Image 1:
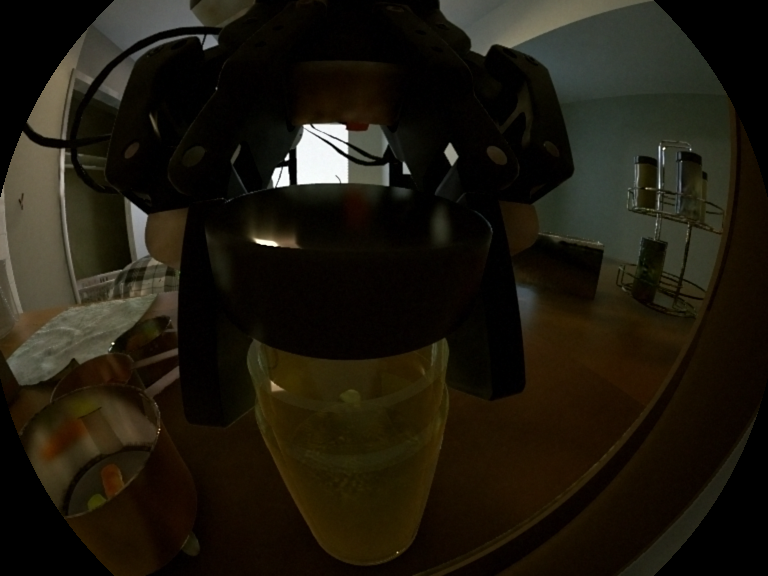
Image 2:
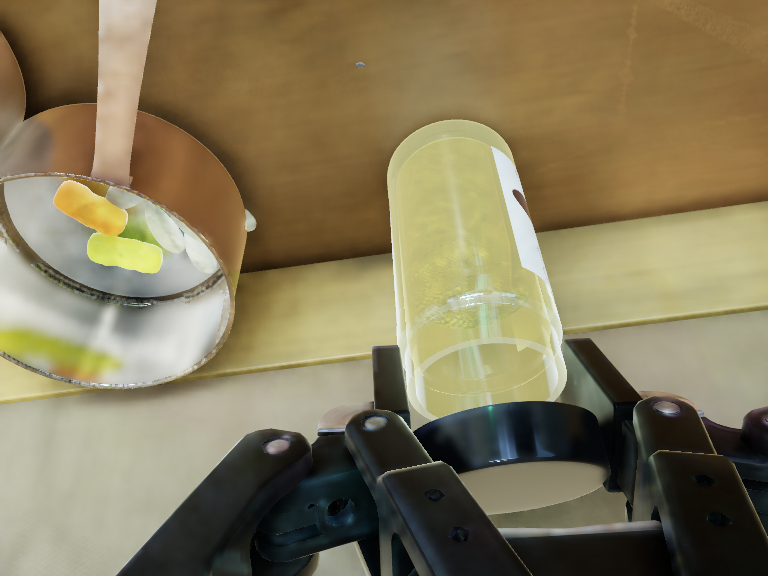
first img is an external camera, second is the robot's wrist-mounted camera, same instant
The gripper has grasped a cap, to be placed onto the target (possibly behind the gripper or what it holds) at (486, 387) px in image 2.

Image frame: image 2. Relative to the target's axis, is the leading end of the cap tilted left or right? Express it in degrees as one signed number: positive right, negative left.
0
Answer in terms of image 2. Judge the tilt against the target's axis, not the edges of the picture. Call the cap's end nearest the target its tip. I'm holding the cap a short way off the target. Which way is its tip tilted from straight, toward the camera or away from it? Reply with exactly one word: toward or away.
toward
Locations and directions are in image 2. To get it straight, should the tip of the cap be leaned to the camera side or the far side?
Lean it 11° to the far side.
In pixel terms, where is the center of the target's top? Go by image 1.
[346, 340]
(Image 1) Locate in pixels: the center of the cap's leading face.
[347, 269]
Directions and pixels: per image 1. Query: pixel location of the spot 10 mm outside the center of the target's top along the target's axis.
[344, 291]
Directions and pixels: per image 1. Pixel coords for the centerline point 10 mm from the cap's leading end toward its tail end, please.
[349, 213]
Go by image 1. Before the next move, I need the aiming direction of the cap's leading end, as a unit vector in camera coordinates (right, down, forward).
[-0.08, 0.87, 0.49]
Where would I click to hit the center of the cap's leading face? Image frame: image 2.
[498, 437]
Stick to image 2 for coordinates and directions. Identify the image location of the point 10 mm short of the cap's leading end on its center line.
[506, 482]
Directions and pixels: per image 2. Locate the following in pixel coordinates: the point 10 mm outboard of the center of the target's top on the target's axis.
[492, 423]
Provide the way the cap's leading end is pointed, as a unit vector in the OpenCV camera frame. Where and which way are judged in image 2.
[-0.08, -0.85, 0.53]
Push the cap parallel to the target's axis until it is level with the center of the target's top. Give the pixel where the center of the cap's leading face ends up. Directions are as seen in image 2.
[489, 386]
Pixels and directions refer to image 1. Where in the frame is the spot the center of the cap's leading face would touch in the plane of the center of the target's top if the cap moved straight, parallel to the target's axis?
[350, 340]
